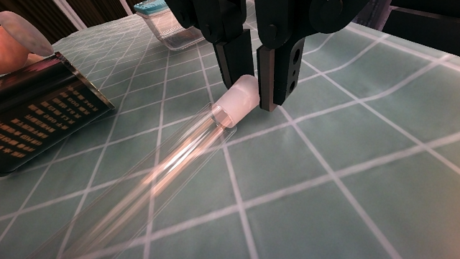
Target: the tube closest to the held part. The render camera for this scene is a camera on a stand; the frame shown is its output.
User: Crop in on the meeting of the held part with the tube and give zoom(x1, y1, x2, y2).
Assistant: zoom(190, 50, 290, 150)
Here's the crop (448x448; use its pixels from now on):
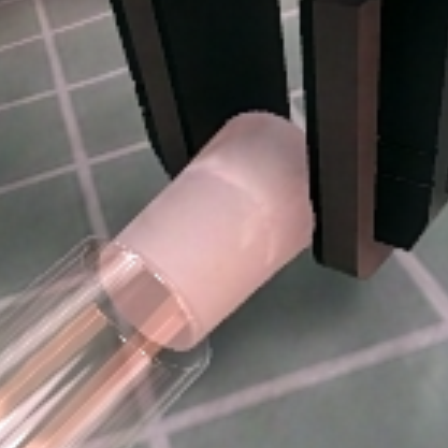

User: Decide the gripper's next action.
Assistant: Shift the held part 4.4 mm closer to the camera. Then push it straight in.

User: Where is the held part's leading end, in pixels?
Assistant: [143, 303]

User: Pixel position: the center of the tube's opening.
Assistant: [143, 307]

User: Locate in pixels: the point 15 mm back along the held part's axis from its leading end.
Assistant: [219, 231]

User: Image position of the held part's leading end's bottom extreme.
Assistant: [188, 351]

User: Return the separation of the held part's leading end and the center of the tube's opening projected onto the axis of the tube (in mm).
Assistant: 2.3

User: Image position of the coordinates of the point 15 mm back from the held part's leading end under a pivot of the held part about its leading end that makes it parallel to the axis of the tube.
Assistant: [219, 231]

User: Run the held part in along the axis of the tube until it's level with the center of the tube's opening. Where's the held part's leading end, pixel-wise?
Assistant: [130, 315]

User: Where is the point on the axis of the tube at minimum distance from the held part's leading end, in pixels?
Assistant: [156, 294]
